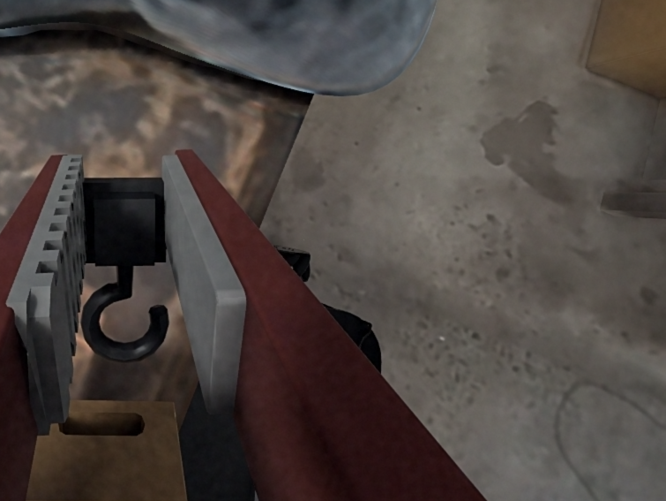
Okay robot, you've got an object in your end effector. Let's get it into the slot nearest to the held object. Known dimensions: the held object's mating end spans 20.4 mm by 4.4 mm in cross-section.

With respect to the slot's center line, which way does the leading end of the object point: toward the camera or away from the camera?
Toward

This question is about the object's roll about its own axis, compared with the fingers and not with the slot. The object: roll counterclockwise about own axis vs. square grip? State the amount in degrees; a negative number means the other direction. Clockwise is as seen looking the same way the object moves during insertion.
-1

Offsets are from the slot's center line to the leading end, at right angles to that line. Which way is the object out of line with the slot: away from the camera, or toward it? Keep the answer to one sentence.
It is out of line away from the camera.

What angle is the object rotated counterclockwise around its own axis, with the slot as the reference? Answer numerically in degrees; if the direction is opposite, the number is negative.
0

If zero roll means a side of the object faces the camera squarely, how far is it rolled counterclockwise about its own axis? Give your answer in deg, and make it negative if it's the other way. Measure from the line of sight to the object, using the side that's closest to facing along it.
+1

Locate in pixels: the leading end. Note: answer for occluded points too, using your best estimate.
[124, 361]

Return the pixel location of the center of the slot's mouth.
[101, 423]

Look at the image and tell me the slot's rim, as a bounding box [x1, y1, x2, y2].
[58, 411, 145, 436]

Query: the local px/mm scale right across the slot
4.1

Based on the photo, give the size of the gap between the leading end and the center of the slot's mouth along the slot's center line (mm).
17.3

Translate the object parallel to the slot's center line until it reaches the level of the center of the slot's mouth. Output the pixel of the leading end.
[122, 411]
